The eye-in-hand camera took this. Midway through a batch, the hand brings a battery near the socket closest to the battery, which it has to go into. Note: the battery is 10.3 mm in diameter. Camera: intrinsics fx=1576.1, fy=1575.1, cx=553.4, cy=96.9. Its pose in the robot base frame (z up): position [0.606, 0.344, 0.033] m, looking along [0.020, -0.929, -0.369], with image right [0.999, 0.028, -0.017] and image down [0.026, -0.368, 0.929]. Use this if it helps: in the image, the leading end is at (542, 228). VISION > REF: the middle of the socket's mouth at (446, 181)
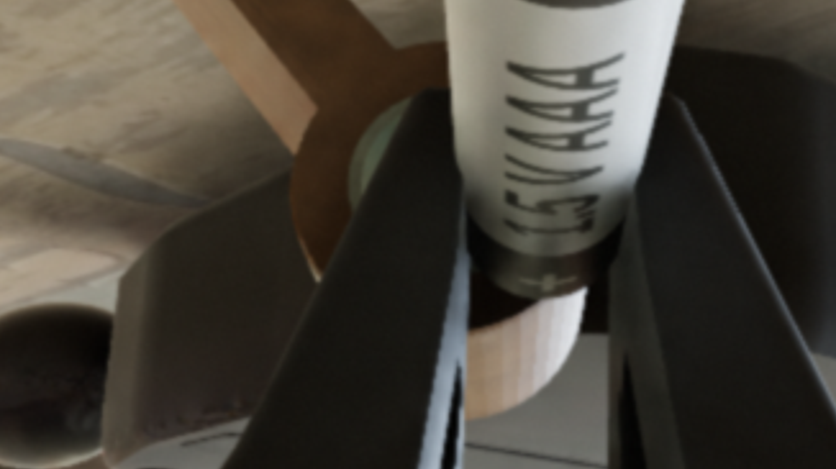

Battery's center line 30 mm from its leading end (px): (559, 29)
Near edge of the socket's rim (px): (447, 264)
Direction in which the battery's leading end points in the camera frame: [-0.03, 0.38, 0.92]
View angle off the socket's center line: 19°
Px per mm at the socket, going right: 14.7
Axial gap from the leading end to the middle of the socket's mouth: 6.3 mm
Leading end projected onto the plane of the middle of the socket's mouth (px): (540, 255)
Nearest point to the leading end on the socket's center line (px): (443, 150)

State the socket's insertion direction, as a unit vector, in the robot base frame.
[0.00, -1.00, 0.00]

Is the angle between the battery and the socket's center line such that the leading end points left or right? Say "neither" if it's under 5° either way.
neither

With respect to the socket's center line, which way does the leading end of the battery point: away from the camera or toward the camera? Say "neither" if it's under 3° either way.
neither

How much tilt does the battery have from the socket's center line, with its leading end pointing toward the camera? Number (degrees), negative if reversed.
1

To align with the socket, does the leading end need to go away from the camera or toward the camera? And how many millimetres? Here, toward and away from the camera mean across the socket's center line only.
Away, 5.4 mm

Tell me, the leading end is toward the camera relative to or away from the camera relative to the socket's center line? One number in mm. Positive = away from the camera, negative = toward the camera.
-5.4

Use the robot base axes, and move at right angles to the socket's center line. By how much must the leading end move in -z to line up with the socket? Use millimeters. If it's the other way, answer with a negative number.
5.1

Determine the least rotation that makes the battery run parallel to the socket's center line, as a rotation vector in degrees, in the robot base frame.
[1, 0, 0]

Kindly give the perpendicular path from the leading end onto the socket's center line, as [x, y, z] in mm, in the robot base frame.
[-6.5, 0.0, -5.1]

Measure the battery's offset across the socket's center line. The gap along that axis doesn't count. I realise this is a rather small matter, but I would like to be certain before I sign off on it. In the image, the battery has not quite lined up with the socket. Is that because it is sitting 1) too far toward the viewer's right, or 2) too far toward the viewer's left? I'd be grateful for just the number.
1

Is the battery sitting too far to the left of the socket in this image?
No
